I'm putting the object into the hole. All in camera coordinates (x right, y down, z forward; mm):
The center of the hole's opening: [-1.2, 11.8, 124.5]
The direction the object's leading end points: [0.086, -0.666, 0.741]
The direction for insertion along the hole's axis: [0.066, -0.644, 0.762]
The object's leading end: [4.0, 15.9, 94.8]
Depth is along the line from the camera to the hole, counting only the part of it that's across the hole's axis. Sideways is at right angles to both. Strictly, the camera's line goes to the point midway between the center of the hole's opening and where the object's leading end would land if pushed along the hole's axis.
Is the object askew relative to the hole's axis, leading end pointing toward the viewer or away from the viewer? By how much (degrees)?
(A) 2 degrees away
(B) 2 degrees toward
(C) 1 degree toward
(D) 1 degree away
B

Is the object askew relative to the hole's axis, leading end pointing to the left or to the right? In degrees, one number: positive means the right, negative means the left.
1

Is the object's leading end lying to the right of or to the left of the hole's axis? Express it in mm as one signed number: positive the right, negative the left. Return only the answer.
6.1

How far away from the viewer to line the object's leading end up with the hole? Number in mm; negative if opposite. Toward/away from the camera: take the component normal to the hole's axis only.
16.4
